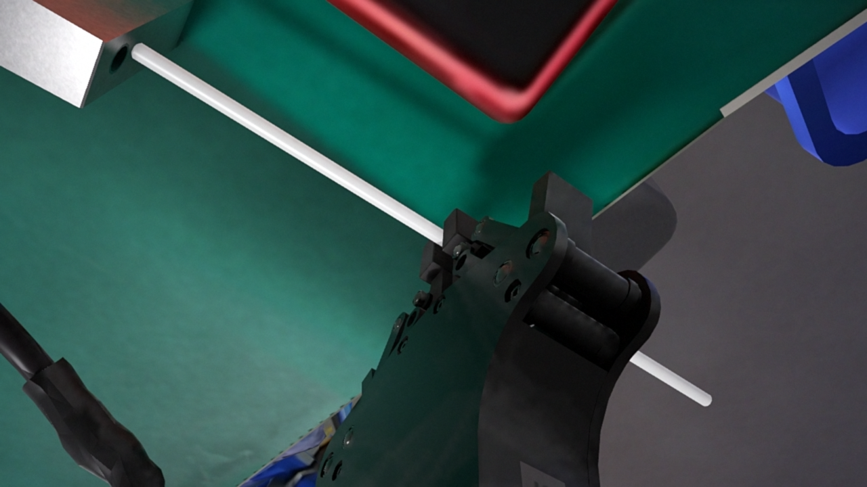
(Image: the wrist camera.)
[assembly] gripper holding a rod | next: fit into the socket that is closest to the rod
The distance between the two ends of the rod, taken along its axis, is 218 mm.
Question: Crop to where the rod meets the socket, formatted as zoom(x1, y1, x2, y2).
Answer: zoom(90, 0, 220, 130)
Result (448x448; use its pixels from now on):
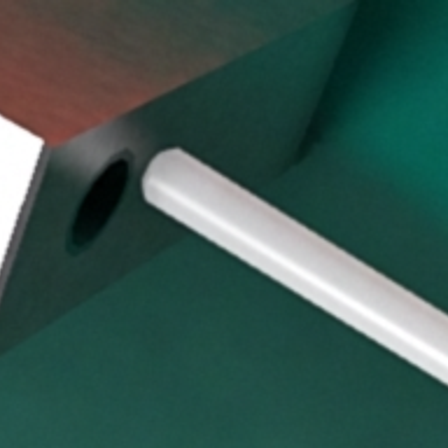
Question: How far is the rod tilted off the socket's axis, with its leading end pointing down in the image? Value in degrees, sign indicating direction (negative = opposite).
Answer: -1
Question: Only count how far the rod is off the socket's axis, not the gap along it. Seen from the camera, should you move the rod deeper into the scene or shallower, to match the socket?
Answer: Shallower
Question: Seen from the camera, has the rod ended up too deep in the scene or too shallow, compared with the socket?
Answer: Too deep
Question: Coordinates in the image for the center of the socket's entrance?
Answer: (100, 202)
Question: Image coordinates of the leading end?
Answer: (155, 170)
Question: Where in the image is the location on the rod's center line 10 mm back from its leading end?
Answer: (280, 247)
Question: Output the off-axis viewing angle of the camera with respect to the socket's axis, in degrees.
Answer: 75
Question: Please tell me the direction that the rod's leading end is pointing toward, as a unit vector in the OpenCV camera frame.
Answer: [-0.82, -0.50, -0.27]
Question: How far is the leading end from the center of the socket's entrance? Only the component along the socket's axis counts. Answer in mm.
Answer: 1.2 mm
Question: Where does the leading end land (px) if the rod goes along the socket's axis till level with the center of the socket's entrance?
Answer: (139, 161)
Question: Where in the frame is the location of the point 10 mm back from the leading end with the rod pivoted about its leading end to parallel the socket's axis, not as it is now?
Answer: (284, 246)
